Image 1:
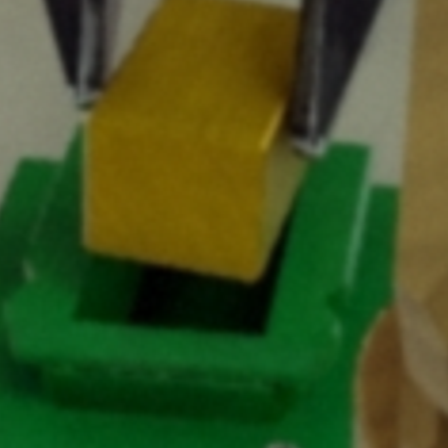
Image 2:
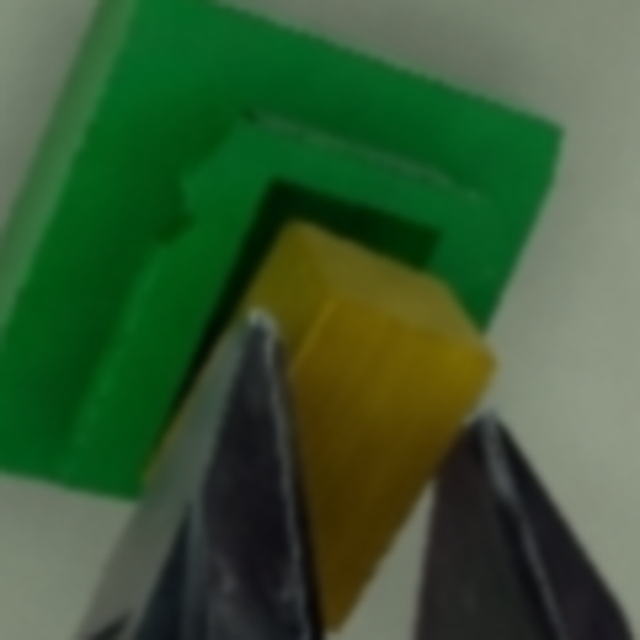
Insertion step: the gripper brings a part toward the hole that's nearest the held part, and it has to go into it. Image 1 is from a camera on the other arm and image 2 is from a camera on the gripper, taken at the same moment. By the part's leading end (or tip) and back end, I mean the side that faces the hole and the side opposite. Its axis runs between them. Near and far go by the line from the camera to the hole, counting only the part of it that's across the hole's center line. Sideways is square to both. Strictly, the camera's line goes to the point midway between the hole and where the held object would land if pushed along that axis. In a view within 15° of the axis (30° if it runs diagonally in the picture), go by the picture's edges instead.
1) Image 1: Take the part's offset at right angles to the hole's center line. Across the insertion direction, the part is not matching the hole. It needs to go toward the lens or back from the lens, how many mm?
Toward the lens, 1 mm.

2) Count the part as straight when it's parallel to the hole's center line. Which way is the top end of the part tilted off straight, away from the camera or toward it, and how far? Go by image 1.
Away from the camera, 3 degrees

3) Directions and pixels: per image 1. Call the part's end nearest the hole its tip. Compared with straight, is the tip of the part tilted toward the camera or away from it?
The tip is tilted 3° toward the camera.

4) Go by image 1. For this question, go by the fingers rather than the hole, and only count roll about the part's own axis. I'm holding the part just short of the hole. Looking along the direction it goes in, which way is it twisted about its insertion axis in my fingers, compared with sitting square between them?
Clockwise

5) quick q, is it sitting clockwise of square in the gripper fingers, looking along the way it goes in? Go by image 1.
yes

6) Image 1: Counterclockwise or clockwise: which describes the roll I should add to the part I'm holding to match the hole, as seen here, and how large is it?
Counterclockwise, 5°.

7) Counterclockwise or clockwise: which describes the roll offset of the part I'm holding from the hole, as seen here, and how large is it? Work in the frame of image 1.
Clockwise, 5°.

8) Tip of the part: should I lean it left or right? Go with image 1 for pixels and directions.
Right.

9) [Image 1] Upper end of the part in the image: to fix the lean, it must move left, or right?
left

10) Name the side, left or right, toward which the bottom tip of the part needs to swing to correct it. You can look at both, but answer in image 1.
right

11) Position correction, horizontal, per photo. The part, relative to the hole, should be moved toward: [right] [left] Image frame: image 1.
Left
